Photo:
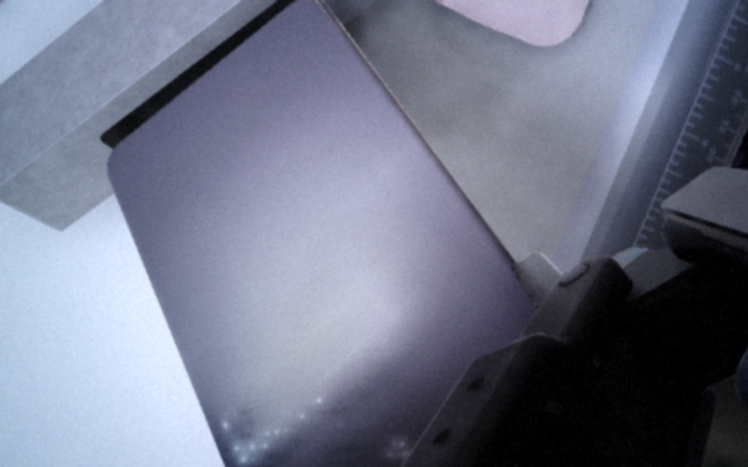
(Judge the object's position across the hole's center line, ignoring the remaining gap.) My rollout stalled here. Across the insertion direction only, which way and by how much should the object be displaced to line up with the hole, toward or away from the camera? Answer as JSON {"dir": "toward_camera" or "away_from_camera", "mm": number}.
{"dir": "away_from_camera", "mm": 4}

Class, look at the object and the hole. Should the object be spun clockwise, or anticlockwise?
anticlockwise

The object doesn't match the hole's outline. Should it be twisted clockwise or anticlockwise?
anticlockwise

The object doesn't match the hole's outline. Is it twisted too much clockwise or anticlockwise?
clockwise

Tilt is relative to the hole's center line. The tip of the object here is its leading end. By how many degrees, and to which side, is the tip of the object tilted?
7.8° to the left

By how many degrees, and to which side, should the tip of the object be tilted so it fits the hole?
7.8° to the right

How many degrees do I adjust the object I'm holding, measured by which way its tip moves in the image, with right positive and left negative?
7.8°

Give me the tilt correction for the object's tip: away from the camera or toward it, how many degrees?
Away from the camera, 4.4°
